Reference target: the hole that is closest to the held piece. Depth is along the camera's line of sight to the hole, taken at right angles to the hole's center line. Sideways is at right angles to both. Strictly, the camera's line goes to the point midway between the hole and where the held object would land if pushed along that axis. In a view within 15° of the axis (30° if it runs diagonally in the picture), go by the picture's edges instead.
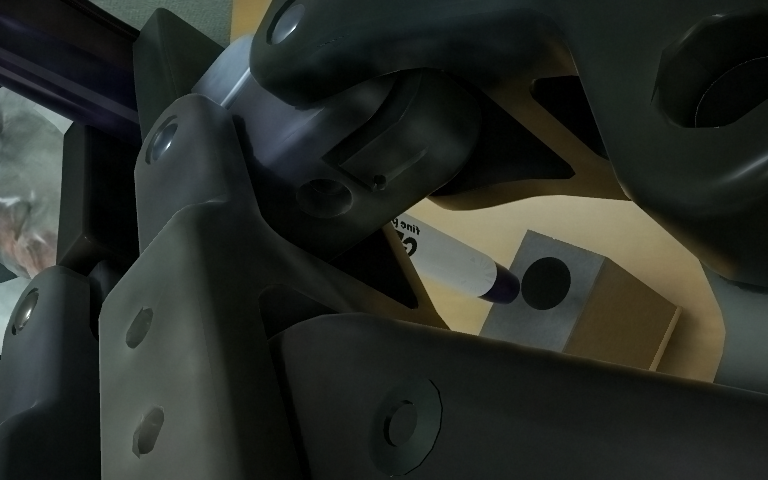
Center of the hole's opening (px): (545, 283)
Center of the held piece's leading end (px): (509, 290)
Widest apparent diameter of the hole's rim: 55 px
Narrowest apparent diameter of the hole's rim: 47 px
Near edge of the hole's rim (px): (566, 294)
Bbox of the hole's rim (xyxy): [521, 256, 570, 310]
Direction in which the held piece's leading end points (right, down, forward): [0.63, 0.30, 0.71]
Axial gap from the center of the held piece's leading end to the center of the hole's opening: 9.4 mm
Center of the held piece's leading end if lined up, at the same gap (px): (527, 272)
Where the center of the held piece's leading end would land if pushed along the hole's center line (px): (528, 300)
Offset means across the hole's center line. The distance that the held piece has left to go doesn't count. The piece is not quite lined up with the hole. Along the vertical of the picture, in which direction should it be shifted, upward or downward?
Upward
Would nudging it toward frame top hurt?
No
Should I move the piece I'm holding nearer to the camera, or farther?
I should move it nearer.
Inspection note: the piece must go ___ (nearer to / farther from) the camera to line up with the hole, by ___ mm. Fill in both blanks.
Nearer to, 1.9 mm
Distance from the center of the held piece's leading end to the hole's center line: 6.3 mm
